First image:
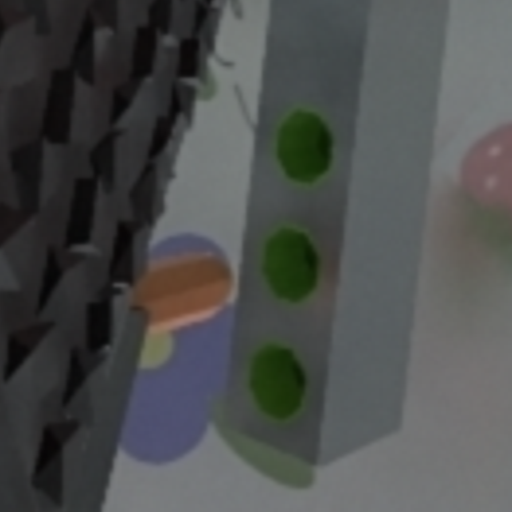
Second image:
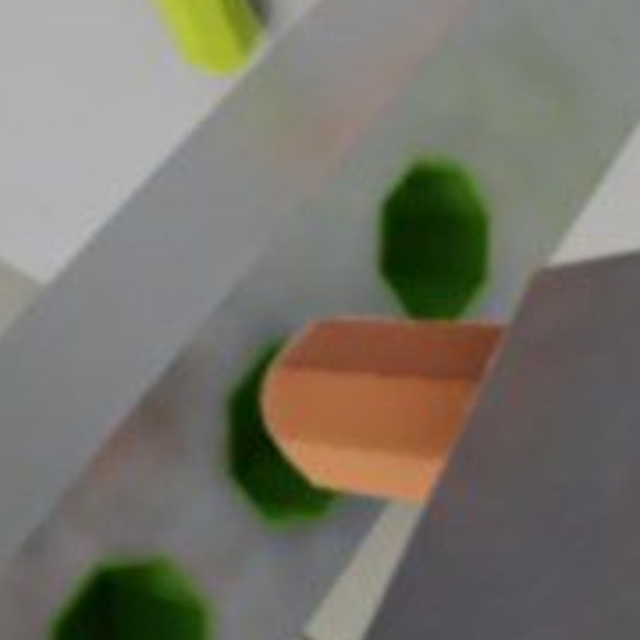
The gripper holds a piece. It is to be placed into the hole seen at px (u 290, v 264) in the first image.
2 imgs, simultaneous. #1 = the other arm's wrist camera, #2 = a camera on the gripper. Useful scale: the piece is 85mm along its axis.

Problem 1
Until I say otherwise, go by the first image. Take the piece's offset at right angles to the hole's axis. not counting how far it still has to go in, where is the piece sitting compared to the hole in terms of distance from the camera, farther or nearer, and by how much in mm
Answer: farther, 14 mm

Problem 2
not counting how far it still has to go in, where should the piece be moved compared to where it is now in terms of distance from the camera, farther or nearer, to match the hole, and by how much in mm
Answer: nearer, 14 mm
